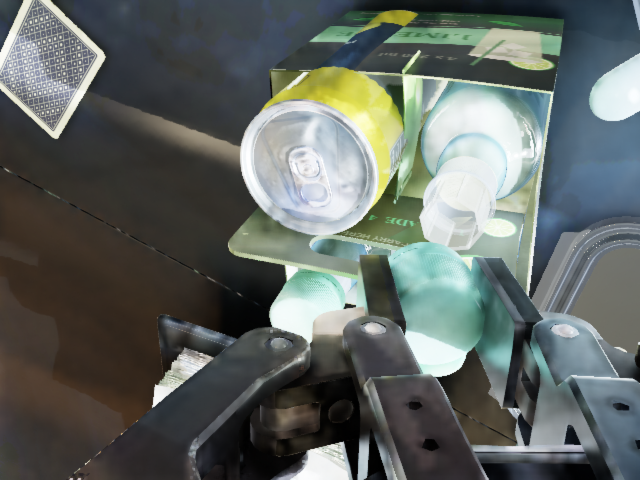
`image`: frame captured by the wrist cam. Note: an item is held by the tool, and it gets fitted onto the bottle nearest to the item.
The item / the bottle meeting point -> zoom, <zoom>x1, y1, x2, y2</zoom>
<zoom>320, 110, 540, 330</zoom>
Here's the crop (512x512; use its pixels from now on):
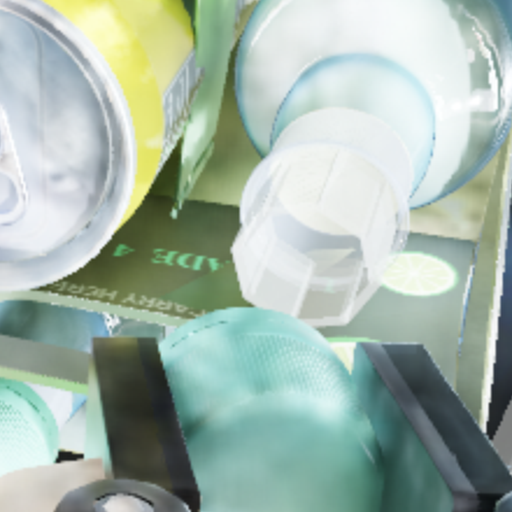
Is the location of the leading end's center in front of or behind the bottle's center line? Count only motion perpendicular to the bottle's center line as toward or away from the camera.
in front
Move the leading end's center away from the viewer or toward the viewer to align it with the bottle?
away
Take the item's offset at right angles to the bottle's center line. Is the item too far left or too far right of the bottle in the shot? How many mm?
Left, 1.7 mm
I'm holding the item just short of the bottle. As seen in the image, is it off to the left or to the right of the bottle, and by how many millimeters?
To the left, 1.7 mm
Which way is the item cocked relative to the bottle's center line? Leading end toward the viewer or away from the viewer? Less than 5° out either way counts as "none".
away
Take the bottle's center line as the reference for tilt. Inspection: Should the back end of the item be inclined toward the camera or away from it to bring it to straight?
The back end should be inclined 11° away from the camera.
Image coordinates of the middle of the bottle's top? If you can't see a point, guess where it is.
[305, 266]
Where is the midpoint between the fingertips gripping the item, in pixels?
[244, 418]
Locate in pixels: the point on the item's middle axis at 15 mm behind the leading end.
[260, 469]
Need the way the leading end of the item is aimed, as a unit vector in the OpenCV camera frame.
[-0.01, -0.42, 0.91]
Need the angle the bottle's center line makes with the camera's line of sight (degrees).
31
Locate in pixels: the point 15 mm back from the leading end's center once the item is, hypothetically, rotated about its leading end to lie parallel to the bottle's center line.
[209, 478]
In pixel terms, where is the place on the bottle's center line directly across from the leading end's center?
[247, 423]
